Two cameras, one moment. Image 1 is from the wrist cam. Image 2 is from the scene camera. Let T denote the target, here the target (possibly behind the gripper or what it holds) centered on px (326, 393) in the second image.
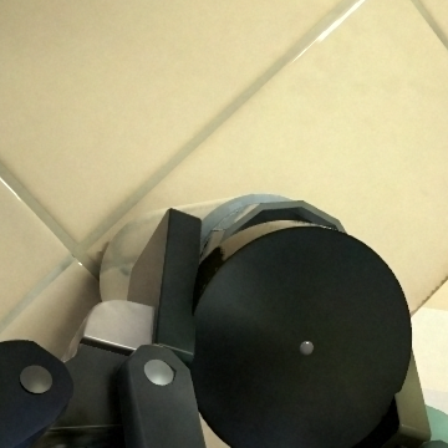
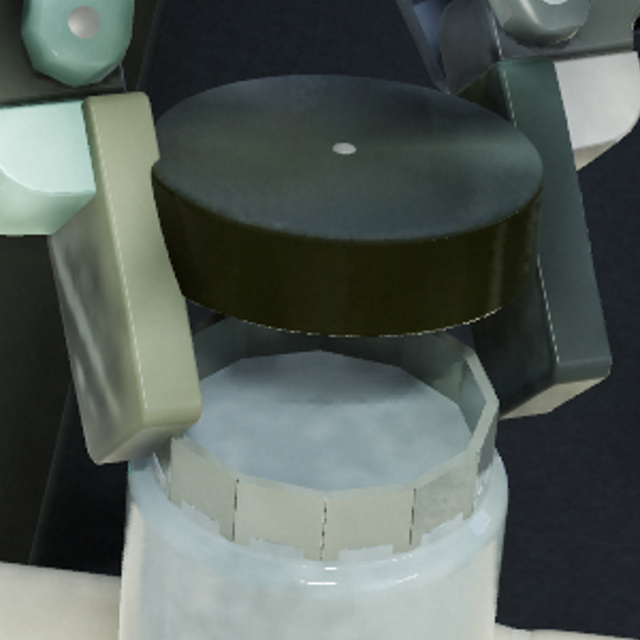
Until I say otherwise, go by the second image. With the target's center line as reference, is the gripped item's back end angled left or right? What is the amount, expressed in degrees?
left, 0.9°
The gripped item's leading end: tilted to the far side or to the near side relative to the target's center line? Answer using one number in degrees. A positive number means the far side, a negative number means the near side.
-10.1
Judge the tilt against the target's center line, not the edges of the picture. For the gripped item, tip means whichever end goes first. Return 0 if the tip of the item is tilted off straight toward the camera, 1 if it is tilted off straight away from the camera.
0
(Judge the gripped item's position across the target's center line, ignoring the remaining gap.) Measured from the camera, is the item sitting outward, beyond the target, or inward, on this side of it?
Outward
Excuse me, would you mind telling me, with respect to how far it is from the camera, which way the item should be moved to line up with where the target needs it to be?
Nearer the camera
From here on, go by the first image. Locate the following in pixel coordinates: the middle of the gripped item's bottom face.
(282, 332)
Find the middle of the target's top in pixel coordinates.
(289, 288)
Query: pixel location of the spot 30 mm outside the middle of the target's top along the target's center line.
(365, 294)
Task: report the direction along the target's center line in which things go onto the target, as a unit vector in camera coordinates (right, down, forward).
[-0.41, 0.09, 0.91]
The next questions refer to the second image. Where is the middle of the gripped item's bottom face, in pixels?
(337, 251)
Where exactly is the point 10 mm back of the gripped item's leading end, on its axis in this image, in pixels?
(342, 169)
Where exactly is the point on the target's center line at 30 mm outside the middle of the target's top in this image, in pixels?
(345, 168)
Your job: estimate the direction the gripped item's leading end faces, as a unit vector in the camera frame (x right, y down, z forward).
[-0.05, 0.89, 0.46]
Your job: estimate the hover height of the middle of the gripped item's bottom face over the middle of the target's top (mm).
11.5 mm
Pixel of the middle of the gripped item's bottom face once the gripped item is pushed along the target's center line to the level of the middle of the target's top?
(329, 335)
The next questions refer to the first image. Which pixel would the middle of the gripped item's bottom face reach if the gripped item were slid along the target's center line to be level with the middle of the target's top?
(258, 327)
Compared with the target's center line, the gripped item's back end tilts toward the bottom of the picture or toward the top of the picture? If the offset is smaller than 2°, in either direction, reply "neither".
down
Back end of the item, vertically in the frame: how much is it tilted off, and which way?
8.8°, down
